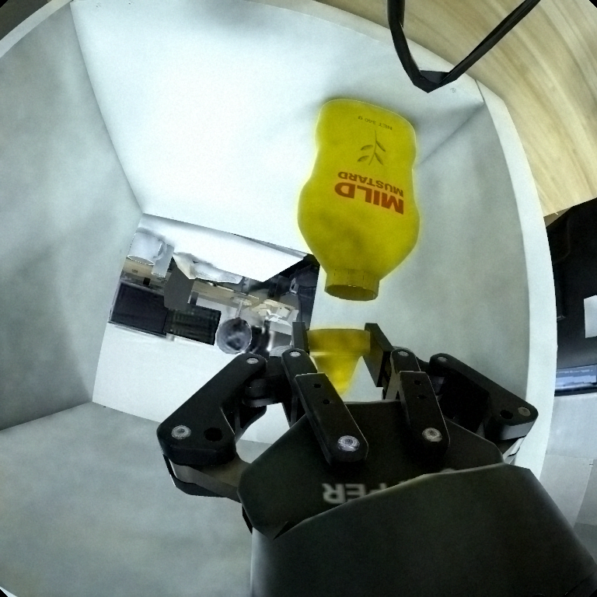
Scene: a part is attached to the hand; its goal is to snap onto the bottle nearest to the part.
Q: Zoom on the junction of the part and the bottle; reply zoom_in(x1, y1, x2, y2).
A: zoom_in(250, 230, 430, 410)
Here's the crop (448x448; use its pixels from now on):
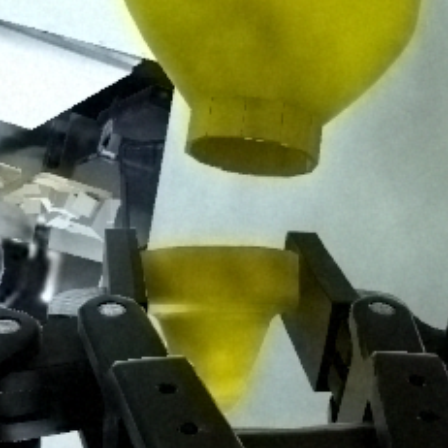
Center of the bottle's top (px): x=250, y=158
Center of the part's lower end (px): x=214, y=257
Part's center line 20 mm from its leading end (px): x=214, y=345
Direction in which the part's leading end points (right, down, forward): [0.02, -0.97, 0.26]
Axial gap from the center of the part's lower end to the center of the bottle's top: 25.2 mm
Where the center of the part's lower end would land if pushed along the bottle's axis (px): x=230, y=152
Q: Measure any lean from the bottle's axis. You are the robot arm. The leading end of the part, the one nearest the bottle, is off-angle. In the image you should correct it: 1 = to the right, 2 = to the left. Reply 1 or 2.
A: 1
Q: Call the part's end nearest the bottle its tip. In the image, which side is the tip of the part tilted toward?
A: Left
